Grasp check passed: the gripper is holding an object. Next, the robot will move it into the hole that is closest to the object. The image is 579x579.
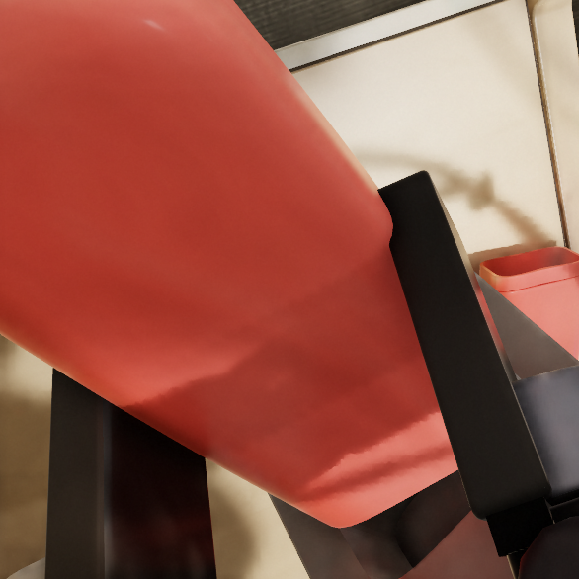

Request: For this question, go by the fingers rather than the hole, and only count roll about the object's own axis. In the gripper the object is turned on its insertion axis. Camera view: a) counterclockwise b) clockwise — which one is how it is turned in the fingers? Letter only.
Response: a

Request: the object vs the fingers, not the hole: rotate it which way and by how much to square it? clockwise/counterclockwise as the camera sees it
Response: clockwise, 9°

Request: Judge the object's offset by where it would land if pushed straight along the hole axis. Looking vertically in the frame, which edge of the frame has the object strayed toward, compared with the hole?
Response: The top edge

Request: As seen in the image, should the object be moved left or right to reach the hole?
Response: Right

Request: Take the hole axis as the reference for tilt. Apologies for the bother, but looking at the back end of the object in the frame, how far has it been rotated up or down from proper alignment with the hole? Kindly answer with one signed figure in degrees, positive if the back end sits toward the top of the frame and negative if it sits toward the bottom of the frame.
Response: +2°

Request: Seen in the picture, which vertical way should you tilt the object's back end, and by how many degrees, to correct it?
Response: Down, 2°

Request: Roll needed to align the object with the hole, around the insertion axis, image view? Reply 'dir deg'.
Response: ccw 14

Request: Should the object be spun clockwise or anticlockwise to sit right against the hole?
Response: anticlockwise

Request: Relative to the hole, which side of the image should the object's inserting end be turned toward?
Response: Right
